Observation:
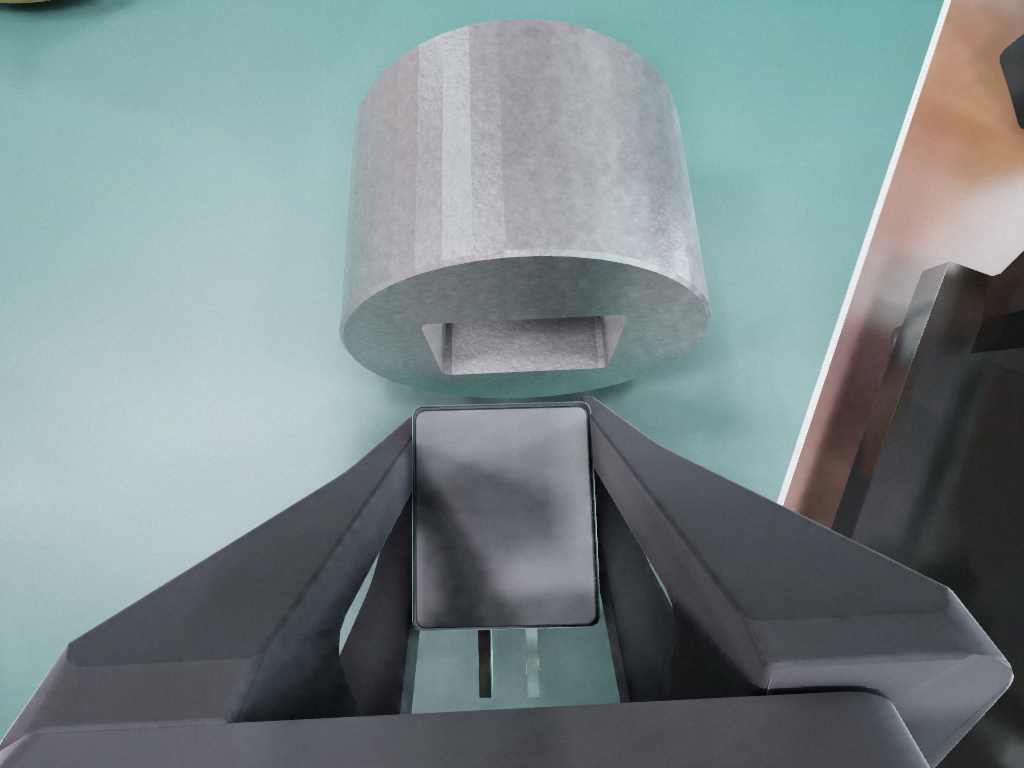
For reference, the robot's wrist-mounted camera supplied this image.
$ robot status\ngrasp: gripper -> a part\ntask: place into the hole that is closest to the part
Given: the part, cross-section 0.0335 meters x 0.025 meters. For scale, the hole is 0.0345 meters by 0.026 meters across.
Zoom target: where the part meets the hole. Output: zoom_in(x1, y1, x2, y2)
zoom_in(280, 158, 890, 768)
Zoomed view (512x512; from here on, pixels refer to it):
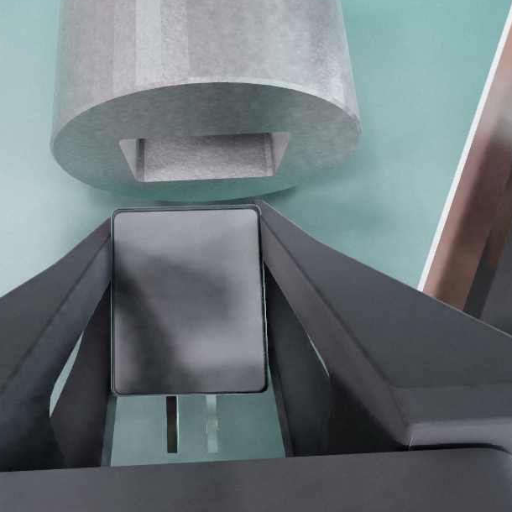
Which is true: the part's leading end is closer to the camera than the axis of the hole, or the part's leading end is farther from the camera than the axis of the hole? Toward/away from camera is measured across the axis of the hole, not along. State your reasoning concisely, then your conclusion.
Leading end at (186,210), hole at (205,160)
Gap along the axis ≈ 7.8 mm
Pushed straight in, it lands at (185,180)
Its miss has a component of 19.9 px farther from the camera
Scale that way ≈ 1.46 px/mm
Offset = 19.9 / 1.46 = 13.6 mm
Answer: Farther
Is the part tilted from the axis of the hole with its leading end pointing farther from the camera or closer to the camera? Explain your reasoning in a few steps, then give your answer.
If it were straight, the part would be seen about 75° from end-on
It's seen about 85° from end-on
Its back end leans 85 - 75 = 10° farther from the camera, so its leading end points closer to the camera
Answer: Closer
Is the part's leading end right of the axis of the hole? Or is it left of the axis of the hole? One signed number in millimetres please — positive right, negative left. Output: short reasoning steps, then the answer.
Leading end at (186,210), hole at (205,160)
Gap along the axis ≈ 7.8 mm
Pushed straight in, it lands at (185,180)
Its miss has a component of 20.1 px left
Scale that way ≈ 4.21 px/mm
Offset = 20.1 / 4.21 = 4.8 mm
Answer: -4.8
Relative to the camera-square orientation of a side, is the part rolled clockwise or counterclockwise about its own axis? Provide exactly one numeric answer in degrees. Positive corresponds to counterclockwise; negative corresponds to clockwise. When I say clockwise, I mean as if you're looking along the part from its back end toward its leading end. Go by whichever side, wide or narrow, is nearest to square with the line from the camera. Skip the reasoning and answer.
+1
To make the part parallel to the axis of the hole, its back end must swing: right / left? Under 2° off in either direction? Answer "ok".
ok
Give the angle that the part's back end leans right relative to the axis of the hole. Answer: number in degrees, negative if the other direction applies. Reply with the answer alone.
-1
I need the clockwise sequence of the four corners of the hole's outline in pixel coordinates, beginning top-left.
(117,139), (293,131), (274,176), (137,182)
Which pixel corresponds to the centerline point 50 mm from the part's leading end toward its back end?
(192,426)
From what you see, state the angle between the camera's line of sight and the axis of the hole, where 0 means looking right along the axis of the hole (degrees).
68°
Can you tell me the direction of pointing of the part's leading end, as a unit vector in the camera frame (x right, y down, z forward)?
[-0.03, -0.99, 0.14]
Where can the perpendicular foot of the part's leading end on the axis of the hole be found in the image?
(206,193)
